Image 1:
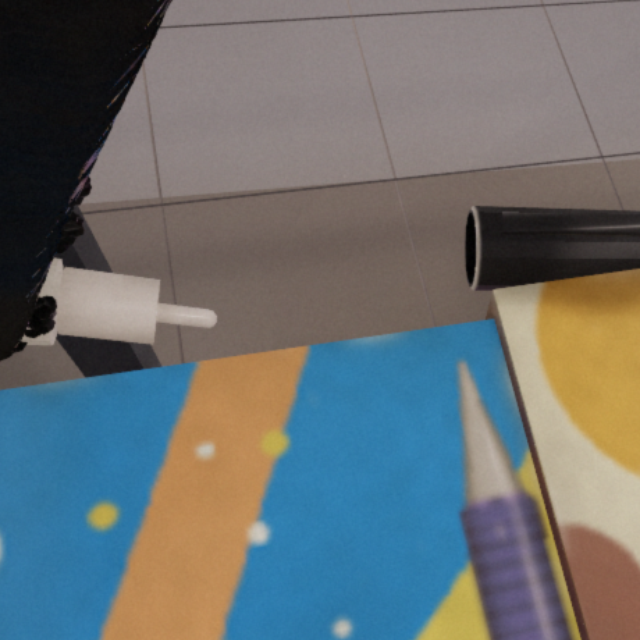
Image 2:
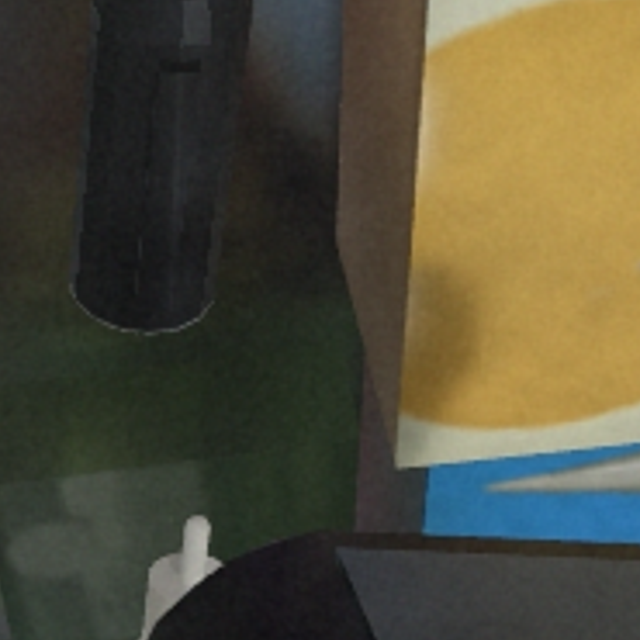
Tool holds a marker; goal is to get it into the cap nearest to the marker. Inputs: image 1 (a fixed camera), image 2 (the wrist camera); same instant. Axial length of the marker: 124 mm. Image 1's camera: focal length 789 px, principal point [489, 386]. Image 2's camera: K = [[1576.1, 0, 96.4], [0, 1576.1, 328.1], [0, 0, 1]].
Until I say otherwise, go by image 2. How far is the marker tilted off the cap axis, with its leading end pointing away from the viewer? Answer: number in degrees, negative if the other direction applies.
+14

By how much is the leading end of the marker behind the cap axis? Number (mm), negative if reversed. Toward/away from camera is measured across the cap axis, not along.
+5.2

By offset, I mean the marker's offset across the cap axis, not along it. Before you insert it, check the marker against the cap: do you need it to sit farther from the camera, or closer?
Closer

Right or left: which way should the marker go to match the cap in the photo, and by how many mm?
Left, 6.7 mm

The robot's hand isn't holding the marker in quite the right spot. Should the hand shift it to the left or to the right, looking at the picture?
It should shift it to the left.

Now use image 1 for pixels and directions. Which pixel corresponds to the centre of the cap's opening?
[470, 248]

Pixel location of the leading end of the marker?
[217, 319]

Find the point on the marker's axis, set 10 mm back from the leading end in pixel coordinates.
[123, 308]

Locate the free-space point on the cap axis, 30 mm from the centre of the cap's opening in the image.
[216, 246]

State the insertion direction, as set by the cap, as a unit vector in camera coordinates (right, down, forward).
[0.98, -0.02, 0.17]

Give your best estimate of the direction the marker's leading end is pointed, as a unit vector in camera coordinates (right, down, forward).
[0.92, 0.10, 0.38]

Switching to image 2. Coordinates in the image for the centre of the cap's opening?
[142, 285]

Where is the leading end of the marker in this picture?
[198, 517]

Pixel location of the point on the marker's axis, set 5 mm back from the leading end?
[193, 564]

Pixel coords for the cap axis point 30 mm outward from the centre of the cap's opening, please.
[113, 552]

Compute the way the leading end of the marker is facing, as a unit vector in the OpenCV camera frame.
[0.07, -0.87, -0.49]

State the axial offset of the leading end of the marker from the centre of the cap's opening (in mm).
30.2 mm

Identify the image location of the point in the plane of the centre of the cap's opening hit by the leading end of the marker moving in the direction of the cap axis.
[242, 250]

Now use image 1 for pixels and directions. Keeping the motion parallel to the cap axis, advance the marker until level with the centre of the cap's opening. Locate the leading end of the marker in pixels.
[471, 317]

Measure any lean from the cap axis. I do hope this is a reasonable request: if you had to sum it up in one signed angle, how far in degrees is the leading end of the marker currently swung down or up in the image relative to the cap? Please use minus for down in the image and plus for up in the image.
-8°
